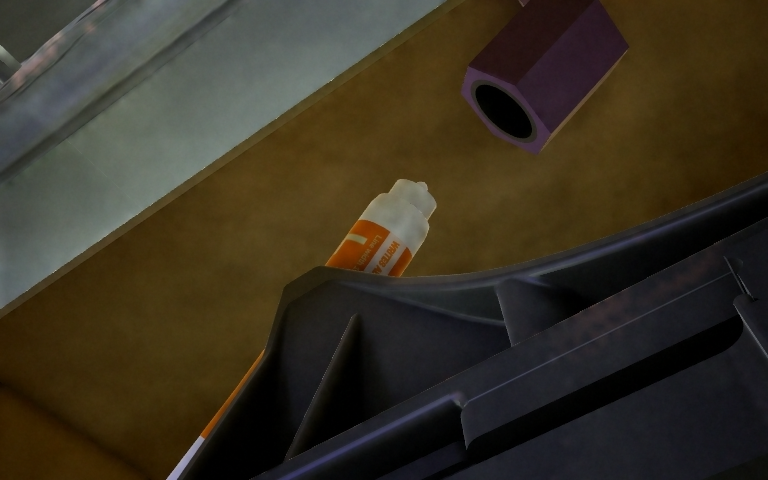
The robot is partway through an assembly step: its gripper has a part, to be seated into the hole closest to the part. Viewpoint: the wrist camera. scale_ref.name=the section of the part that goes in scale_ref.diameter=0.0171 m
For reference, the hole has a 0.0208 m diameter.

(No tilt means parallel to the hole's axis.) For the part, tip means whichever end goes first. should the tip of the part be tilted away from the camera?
no

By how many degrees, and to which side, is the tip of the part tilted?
7° to the left

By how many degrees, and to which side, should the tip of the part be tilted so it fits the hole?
7° to the right

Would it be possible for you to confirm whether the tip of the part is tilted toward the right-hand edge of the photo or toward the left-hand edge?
It is tilted toward the left-hand edge.

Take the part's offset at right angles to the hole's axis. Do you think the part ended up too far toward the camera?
Yes
